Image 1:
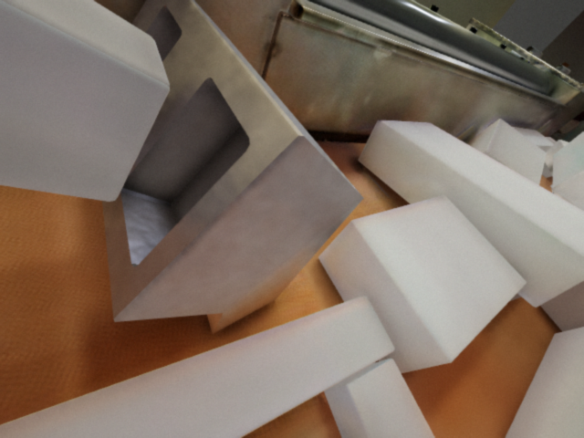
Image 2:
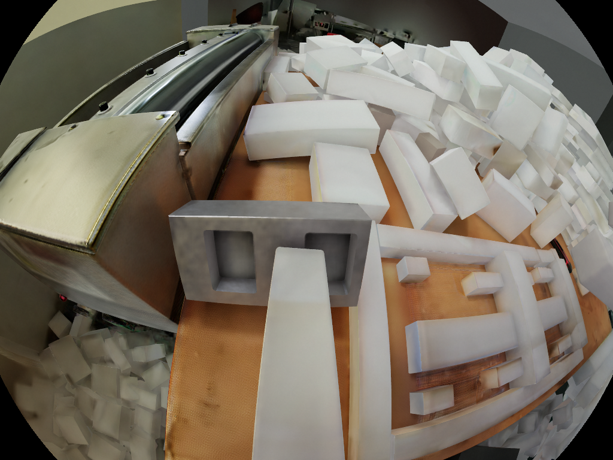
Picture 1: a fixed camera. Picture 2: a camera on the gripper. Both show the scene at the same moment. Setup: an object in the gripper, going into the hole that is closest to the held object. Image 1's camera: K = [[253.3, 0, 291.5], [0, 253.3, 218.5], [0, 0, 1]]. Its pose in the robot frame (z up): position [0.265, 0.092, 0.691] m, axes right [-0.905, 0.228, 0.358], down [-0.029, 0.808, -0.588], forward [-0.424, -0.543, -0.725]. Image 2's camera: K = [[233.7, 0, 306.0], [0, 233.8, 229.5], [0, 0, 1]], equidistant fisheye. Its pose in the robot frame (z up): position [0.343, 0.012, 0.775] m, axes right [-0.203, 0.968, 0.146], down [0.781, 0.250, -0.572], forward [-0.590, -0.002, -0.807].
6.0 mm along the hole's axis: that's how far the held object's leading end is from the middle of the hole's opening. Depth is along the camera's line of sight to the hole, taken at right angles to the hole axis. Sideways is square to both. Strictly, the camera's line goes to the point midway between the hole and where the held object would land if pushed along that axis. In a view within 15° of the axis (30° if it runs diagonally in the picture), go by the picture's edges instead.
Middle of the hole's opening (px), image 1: [171, 170]
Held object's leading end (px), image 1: [135, 124]
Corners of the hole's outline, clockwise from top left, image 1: [209, 74], [252, 143], [132, 270], [119, 187]
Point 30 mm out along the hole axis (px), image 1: [29, 108]
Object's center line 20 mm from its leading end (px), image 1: [49, 92]
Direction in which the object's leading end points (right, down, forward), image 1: [0.66, 0.13, 0.74]
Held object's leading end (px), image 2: [297, 273]
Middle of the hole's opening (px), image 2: [328, 266]
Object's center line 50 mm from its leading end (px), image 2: [296, 338]
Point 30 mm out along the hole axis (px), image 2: [334, 292]
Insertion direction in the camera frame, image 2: [-0.03, -0.37, 0.93]
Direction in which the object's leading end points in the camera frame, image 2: [-0.01, -0.53, 0.85]
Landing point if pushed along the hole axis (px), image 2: [297, 269]
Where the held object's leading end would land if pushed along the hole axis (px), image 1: [154, 134]
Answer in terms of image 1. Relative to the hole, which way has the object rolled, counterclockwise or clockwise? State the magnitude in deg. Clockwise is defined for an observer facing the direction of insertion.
Clockwise, 2.8 degrees
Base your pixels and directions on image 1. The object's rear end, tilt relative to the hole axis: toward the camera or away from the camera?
Away
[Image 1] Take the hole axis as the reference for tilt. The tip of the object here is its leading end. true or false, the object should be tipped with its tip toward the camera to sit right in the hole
false
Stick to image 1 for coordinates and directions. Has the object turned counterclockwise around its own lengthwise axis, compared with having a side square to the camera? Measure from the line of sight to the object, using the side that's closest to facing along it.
No
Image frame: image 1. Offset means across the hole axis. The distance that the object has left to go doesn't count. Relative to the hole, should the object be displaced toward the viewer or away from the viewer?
Toward the viewer
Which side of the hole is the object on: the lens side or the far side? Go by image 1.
the far side
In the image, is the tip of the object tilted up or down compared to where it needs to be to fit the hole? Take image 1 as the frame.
up
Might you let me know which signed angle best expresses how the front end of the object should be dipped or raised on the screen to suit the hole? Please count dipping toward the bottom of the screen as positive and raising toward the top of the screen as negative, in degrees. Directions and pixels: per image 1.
+9.0°
